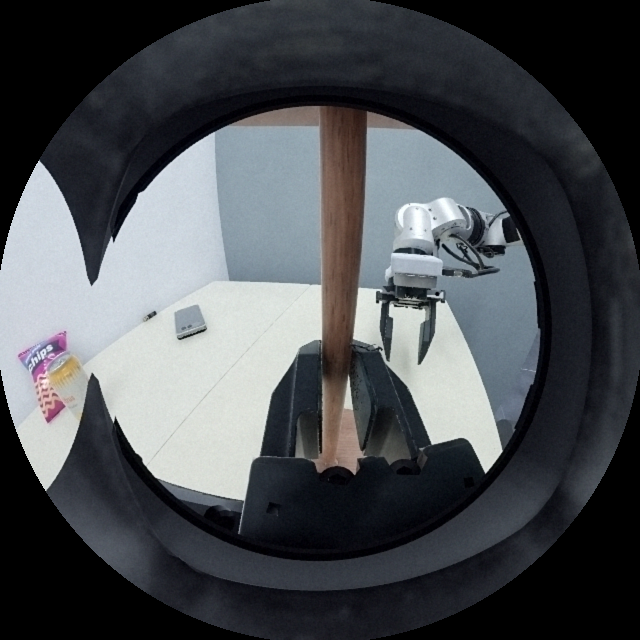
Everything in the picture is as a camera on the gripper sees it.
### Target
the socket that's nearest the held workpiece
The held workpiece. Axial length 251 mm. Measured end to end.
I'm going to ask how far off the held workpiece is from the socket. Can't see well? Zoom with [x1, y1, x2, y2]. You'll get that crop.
[280, 400, 380, 500]
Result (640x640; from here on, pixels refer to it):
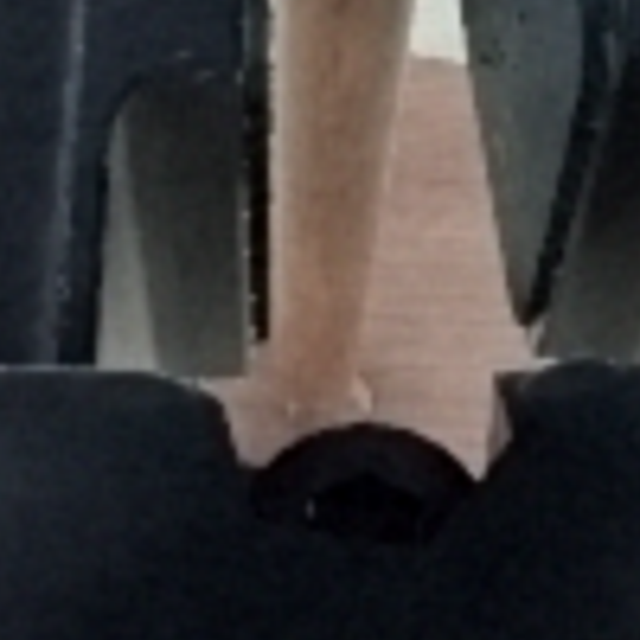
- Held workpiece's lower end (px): (315, 374)
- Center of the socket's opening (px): (328, 399)
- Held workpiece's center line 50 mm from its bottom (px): (324, 264)
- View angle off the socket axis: 25°
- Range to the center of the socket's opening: 22.8 cm
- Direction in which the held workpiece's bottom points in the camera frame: [0.01, 0.78, 0.62]
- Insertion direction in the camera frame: [0.04, 0.88, 0.47]
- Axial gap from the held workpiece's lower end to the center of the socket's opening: 4.0 mm
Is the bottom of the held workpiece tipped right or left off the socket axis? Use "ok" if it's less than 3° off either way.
ok
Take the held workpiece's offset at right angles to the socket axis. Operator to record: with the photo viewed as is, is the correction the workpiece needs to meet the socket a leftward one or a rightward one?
Rightward
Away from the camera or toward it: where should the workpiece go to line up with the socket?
Toward it
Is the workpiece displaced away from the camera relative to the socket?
Yes
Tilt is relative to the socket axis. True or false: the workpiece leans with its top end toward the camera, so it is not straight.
True
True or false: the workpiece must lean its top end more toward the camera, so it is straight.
False
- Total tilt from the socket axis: 11°
